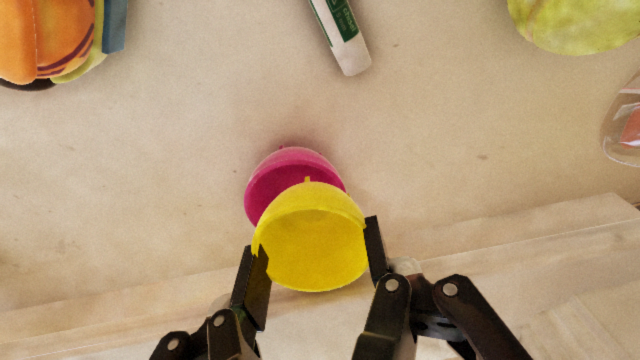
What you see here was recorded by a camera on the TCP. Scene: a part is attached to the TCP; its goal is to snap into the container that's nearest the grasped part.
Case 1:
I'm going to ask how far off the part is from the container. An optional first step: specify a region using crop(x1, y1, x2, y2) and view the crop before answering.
crop(240, 60, 460, 280)
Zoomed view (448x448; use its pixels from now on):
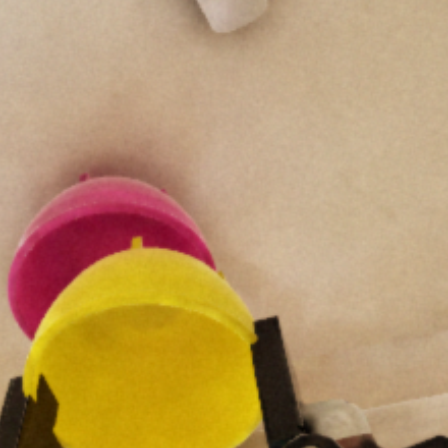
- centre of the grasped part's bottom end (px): (150, 301)
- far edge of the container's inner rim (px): (120, 365)
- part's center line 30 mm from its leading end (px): (148, 380)
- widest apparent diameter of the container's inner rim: 194 px
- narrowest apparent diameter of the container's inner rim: 152 px
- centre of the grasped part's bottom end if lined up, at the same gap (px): (114, 300)
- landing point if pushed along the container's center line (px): (149, 296)

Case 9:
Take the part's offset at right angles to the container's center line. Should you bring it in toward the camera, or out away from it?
In toward the camera

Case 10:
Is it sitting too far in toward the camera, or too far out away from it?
Too far out away from it

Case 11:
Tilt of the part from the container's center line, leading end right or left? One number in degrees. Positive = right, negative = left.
5
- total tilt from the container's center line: 5°
